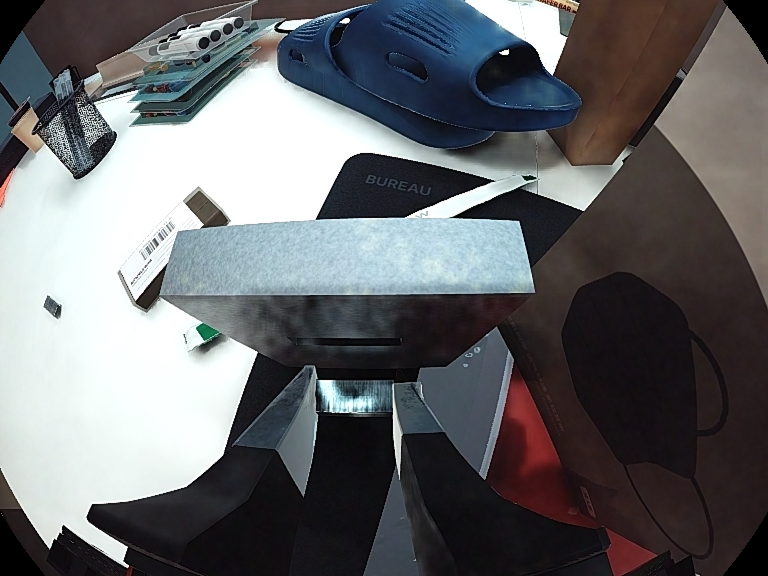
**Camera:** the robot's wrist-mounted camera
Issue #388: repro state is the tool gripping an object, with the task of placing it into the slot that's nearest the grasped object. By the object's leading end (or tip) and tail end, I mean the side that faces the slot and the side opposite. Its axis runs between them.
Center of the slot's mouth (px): (345, 342)
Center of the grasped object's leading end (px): (352, 381)
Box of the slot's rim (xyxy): [286, 337, 402, 345]
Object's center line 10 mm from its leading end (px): (352, 408)
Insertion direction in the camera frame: [0.00, -0.92, 0.38]
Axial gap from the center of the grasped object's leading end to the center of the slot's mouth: 10.2 mm
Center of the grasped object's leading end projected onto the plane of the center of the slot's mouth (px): (353, 354)
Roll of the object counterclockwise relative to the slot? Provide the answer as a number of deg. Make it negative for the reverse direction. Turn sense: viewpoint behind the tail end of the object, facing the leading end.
+1
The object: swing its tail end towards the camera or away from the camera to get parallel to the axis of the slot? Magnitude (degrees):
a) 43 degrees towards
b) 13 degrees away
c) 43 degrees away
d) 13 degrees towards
b
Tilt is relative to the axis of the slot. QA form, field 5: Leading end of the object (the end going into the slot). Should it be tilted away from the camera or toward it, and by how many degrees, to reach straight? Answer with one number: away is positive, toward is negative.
-13°
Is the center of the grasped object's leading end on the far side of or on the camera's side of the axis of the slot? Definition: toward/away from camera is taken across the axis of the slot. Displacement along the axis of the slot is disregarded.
Far side
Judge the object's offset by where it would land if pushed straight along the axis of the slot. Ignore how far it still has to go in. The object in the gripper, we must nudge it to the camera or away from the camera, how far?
To the camera, 20.9 mm.
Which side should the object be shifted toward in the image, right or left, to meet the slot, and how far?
Left, 2.9 mm
